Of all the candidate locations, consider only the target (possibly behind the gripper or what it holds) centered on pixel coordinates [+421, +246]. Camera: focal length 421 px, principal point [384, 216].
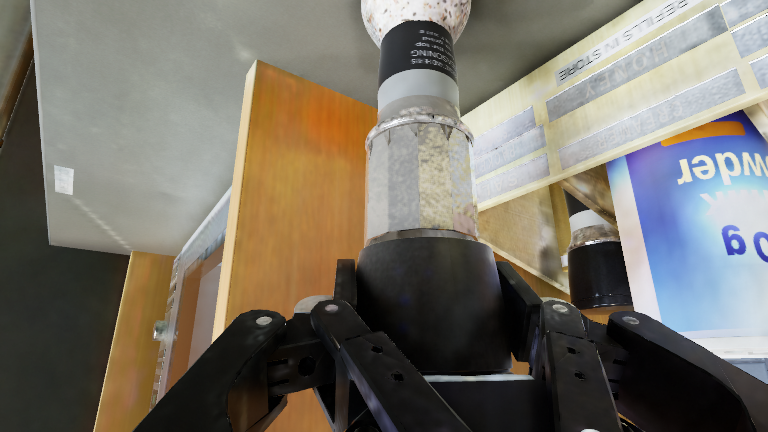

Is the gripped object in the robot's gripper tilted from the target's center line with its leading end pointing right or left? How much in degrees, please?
0°
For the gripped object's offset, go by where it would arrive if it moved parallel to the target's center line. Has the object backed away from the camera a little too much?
No
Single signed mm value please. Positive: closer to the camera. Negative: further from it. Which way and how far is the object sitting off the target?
18.3
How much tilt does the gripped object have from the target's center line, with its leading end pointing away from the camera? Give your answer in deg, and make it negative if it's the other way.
-3
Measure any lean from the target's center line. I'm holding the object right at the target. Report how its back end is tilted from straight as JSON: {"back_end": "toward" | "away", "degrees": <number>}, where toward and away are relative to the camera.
{"back_end": "away", "degrees": 3}
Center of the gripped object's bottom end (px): [424, 252]
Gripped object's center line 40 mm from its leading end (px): [428, 361]
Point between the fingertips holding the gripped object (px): [419, 280]
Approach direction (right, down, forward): [-0.01, -0.94, 0.35]
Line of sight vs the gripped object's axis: 78°
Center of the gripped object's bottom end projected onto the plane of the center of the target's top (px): [424, 233]
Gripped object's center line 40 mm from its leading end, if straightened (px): [429, 361]
